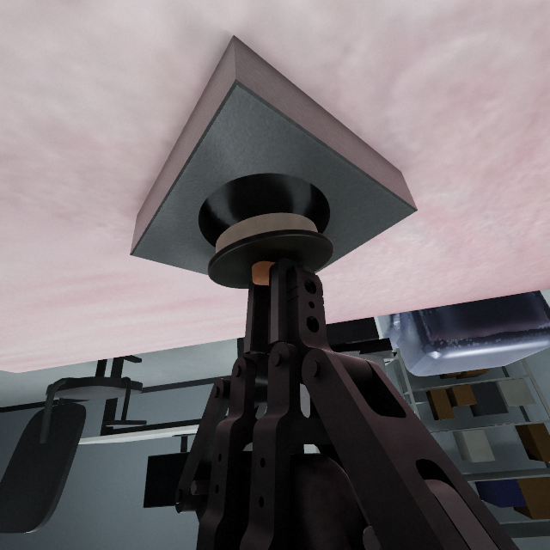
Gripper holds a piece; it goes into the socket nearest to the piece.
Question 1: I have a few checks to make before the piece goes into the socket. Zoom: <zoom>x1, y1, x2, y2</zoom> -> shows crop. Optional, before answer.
<zoom>170, 120, 400, 350</zoom>
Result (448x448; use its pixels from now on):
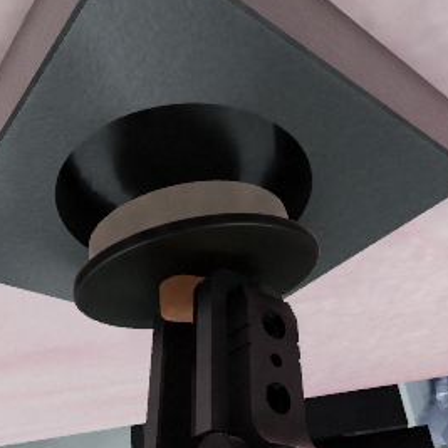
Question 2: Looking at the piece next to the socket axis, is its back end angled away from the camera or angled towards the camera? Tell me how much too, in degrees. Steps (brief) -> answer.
If it were straight, the piece would be seen about 54° from end-on
It's seen about 63° from end-on
Its back end leans 63 - 54 = 9° away from the camera, so its leading end points towards the camera
Final answer: away, 9°
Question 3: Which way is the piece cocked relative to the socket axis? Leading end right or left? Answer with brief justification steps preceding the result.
Leading end at (188, 235)
10 mm back along its center line: (196, 272)
If it were straight, that would be at (191, 269)
The difference has a component of 4.0 px right
At about 4.17 px/mm, that's 4.0 / 4.17 = 1.0 mm
Its back end leans asin(1.0 / 10) = 6° that way, so its leading end points left
Final answer: left
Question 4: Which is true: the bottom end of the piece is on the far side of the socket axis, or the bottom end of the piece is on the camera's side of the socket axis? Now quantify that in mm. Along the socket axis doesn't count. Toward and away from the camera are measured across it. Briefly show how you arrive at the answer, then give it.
Leading end at (188, 235), socket at (185, 203)
Gap along the axis ≈ 4.5 mm
Pushed straight in, it lands at (187, 221)
Its miss has a component of 17.8 px away from the camera
Scale that way ≈ 2.54 px/mm
Offset = 17.8 / 2.54 = 7.0 mm
Final answer: far side, 7.0 mm
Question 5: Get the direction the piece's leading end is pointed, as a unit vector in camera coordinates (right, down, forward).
[-0.19, -0.92, 0.35]
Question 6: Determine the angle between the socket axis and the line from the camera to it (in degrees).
51°
